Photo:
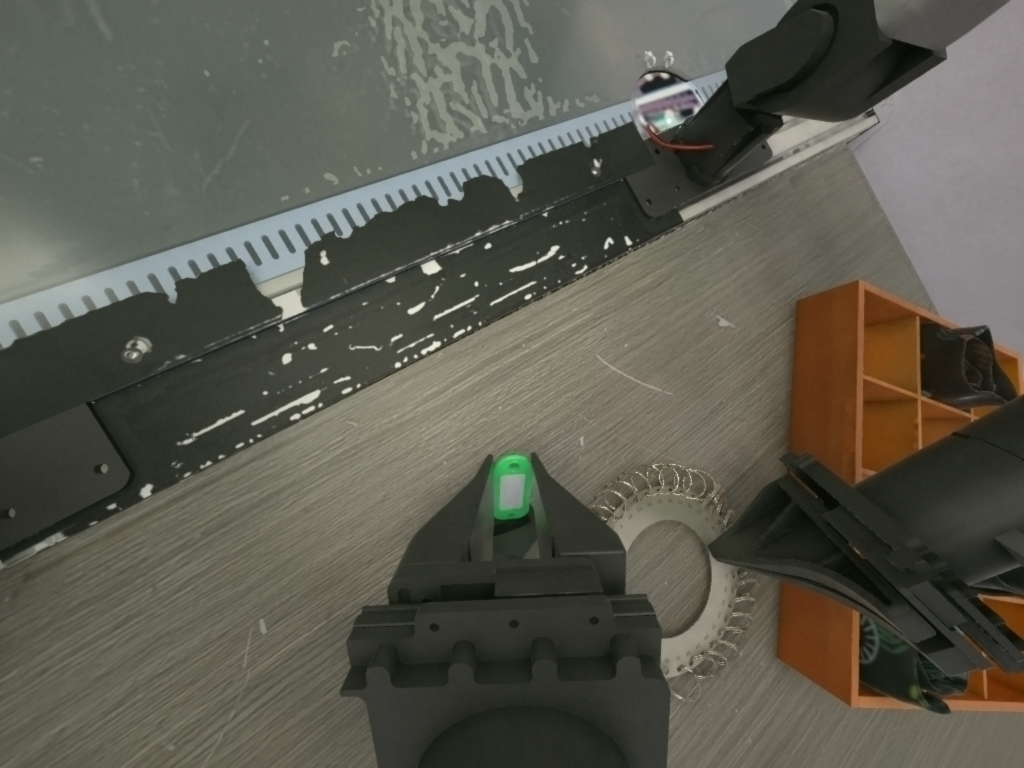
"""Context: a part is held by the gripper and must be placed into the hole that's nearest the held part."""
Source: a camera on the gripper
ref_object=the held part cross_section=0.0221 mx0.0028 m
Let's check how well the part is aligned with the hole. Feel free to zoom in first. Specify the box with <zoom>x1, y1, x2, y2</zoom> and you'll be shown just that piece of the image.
<zoom>450, 460, 570, 580</zoom>
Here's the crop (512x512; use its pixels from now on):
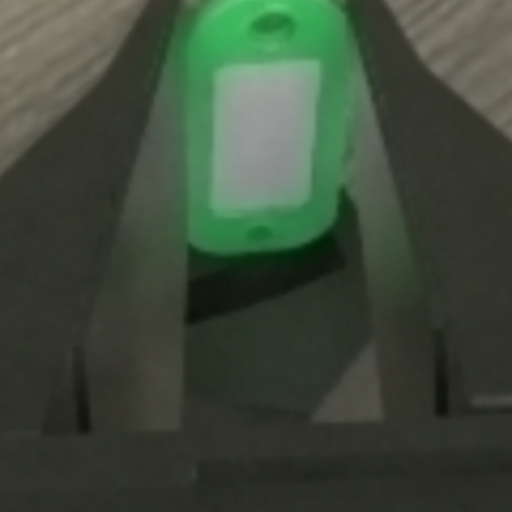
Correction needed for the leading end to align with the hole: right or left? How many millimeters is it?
Left, 0.7 mm
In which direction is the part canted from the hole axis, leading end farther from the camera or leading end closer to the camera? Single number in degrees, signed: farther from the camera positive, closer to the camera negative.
0
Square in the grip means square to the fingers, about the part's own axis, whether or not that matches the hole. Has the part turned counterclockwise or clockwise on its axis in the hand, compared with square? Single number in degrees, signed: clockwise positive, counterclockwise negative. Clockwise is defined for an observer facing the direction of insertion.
-7
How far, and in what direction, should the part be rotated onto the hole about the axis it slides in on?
12 degrees counterclockwise
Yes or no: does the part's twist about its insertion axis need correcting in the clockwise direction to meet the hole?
No
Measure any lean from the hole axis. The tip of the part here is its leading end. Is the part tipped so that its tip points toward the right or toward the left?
Its tip points toward the left.
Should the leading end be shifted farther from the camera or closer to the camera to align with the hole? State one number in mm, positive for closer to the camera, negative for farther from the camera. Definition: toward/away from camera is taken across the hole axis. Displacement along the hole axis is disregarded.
2.9
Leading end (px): (256, 246)
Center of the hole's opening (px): (254, 280)
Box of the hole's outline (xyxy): [160, 232, 345, 328]
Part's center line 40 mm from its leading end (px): (269, 41)
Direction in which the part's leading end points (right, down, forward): [-0.04, 0.86, 0.50]
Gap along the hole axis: 3.5 mm
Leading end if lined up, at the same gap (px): (253, 264)
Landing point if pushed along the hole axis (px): (258, 262)
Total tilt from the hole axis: 5°
